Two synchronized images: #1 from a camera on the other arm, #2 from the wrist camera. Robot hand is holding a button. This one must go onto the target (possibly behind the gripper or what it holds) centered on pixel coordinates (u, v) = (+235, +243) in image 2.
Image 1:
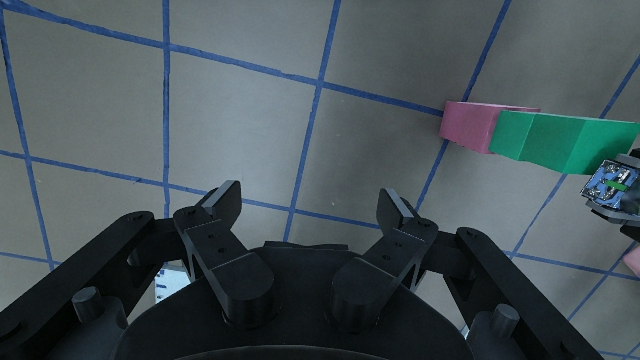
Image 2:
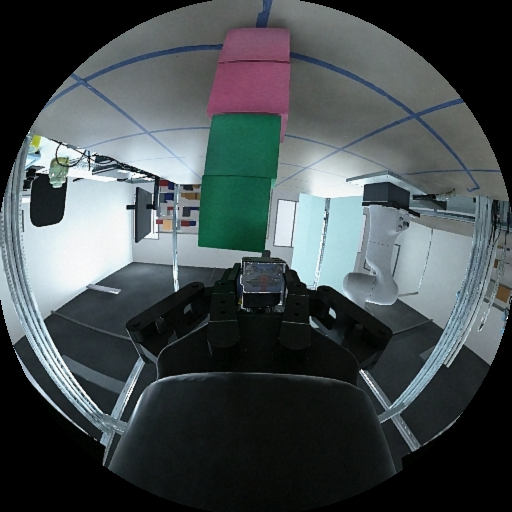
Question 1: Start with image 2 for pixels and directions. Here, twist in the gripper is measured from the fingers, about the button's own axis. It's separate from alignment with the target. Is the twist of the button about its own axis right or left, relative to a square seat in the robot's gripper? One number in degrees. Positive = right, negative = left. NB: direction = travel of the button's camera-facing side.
+7
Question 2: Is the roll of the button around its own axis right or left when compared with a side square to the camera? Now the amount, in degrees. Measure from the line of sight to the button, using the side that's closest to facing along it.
right, 8 degrees
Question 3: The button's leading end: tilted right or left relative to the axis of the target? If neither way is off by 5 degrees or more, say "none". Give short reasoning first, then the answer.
Leading end at (262,259)
30 mm back along its center line: (261,294)
If it were straight, that would be at (259,292)
The difference has a component of 1.6 px right
At about 1.16 px/mm, that's 1.6 / 1.16 = 1.4 mm
Its tail end leans asin(1.4 / 30) = 3° that way, so its leading end points left
Answer: none
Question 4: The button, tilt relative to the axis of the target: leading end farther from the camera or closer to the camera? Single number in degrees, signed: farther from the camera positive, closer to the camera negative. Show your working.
Leading end at (262,259)
30 mm back along its center line: (261,294)
If it were straight, that would be at (259,292)
The difference has a component of 1.8 px closer to the camera
At about 0.51 px/mm, that's 1.8 / 0.51 = 3.5 mm
Its tail end leans asin(3.5 / 30) = 7° that way, so its leading end points farther from the camera
Answer: +7
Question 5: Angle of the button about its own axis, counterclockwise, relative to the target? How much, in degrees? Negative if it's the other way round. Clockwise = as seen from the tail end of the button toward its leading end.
-8
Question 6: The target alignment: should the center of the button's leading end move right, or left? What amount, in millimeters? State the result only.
left, 22.8 mm
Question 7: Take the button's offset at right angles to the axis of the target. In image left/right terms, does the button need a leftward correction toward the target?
Yes
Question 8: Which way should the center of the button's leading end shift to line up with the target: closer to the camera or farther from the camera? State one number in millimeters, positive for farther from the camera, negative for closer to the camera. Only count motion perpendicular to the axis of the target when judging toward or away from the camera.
+1.5
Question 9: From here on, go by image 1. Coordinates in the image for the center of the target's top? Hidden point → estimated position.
(601,149)
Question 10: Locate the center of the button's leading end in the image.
(602,178)
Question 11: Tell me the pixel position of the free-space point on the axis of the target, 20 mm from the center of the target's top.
(630,155)
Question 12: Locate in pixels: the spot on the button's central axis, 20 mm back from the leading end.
(633,189)
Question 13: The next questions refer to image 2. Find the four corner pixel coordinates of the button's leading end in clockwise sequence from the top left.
(241,256), (280,257), (287,262), (241,261)
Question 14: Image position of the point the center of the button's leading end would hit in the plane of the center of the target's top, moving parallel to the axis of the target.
(264,246)
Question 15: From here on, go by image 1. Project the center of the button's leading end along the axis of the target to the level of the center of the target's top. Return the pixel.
(589,174)
